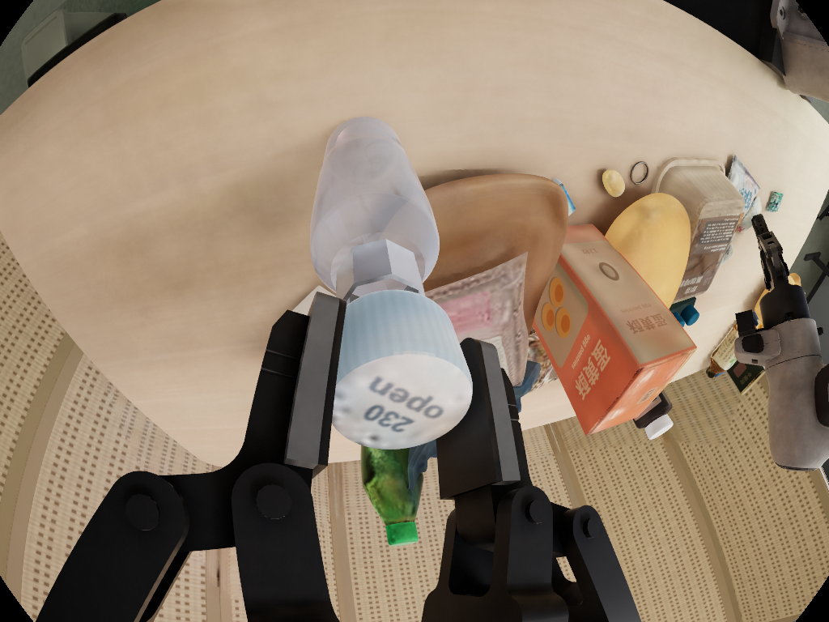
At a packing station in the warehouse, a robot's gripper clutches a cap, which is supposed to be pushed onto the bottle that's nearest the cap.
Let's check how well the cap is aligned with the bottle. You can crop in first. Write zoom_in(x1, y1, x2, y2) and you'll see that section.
zoom_in(230, 220, 490, 480)
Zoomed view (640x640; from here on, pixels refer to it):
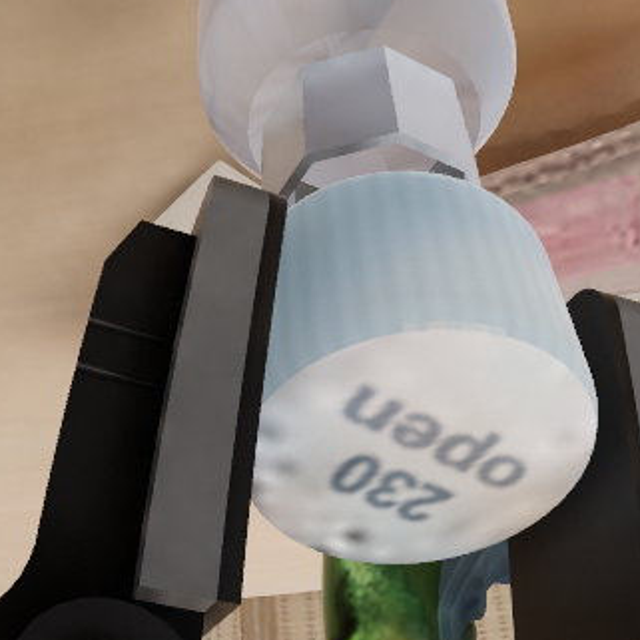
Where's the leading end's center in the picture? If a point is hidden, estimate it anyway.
x=393, y=305
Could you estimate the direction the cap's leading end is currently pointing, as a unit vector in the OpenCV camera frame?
[-0.16, -0.55, 0.82]
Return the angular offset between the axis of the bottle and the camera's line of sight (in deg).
44°
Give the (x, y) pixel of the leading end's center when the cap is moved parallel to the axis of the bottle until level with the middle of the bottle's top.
x=378, y=202
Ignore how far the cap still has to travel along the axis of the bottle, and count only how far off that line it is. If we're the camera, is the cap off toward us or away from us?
toward us
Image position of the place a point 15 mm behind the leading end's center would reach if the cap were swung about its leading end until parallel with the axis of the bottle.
x=412, y=423
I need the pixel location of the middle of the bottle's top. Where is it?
x=378, y=224
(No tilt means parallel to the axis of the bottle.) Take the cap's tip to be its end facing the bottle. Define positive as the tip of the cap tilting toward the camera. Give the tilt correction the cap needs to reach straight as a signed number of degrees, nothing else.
11
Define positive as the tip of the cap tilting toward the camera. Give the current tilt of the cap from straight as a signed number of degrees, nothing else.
-11
